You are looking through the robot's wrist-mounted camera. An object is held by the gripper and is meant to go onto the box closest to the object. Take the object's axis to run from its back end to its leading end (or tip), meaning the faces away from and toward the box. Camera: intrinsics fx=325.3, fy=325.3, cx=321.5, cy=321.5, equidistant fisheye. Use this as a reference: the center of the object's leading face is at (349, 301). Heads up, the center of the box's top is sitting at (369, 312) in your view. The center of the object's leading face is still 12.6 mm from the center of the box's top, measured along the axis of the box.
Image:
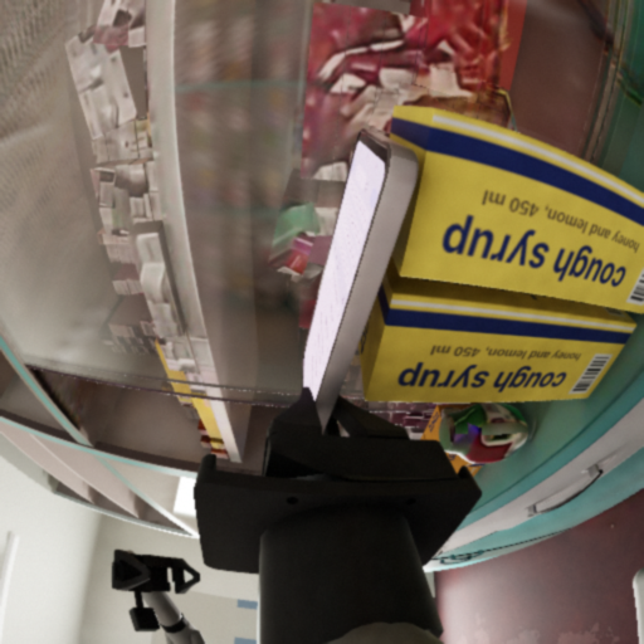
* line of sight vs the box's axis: 79 degrees
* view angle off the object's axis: 77 degrees
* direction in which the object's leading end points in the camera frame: [0.98, 0.14, 0.15]
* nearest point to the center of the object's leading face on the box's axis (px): (346, 310)
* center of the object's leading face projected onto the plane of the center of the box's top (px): (373, 303)

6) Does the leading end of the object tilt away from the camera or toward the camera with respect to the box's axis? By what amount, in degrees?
away, 6 degrees

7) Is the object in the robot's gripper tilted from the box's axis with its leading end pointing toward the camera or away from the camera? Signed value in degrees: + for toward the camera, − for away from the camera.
-6

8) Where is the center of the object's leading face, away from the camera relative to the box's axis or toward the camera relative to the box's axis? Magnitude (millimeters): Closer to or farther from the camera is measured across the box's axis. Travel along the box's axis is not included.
Unclear from this view: somewhere between 17.0 mm toward and 2.0 mm toward. I'd look again from closer, or from another side.

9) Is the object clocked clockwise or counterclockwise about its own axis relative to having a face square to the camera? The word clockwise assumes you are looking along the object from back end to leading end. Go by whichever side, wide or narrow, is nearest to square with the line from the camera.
clockwise

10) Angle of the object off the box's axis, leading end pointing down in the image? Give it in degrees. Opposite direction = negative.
4

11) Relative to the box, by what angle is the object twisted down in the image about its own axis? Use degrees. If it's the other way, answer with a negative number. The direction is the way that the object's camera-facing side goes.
2
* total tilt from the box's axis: 7 degrees
